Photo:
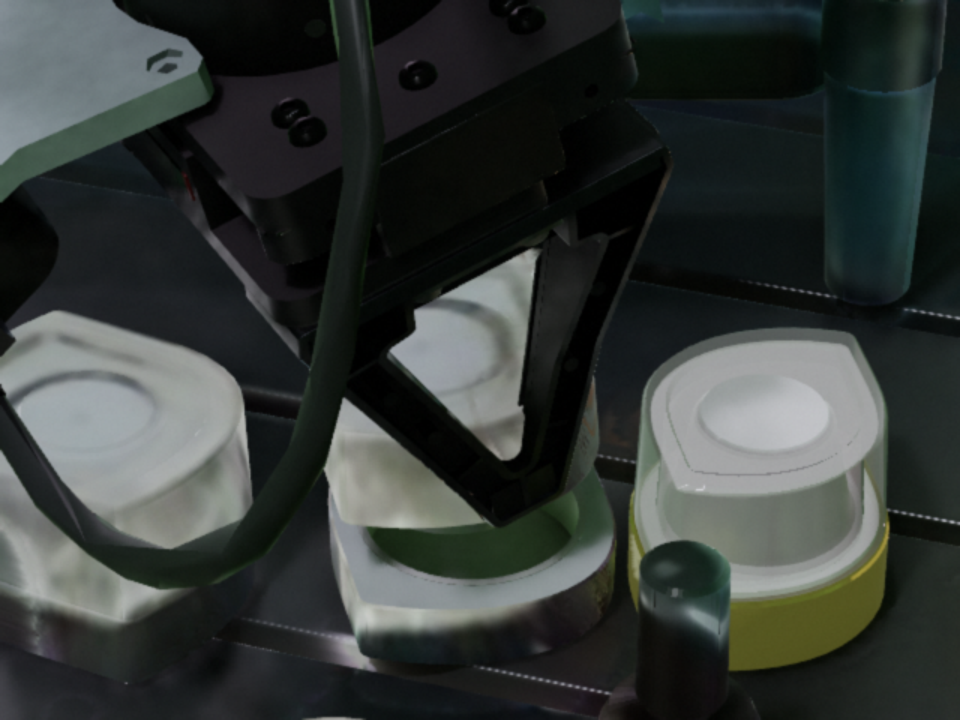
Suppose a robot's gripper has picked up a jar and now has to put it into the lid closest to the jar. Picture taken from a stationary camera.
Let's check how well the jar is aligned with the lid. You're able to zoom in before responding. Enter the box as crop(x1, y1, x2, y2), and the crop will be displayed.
crop(210, 220, 600, 610)
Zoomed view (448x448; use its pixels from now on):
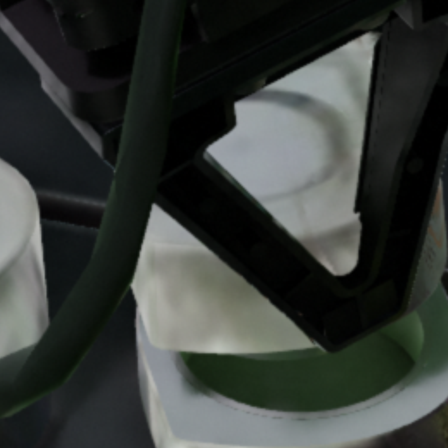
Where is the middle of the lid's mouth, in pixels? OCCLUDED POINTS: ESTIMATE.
(300, 333)
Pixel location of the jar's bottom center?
(284, 287)
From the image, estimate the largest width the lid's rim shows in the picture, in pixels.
243
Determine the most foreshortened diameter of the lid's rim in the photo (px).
147
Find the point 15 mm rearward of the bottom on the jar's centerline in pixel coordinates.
(279, 210)
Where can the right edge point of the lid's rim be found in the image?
(423, 333)
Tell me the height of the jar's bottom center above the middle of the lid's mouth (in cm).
0.61
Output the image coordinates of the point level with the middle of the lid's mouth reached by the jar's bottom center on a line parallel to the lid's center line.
(284, 318)
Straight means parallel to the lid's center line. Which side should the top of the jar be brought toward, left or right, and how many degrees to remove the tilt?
Right, 3°
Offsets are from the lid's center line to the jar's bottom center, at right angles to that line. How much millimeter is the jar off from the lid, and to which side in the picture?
2.4 mm to the left
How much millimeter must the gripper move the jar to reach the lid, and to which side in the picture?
2.4 mm to the right
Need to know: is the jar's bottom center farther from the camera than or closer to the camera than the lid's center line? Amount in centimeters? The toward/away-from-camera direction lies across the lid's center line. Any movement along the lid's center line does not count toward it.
0.38 cm farther
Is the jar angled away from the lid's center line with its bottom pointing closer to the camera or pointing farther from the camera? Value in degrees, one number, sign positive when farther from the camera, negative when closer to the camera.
1
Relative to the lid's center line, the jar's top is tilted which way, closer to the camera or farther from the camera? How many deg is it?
1 deg closer
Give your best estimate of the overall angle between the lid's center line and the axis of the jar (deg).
3
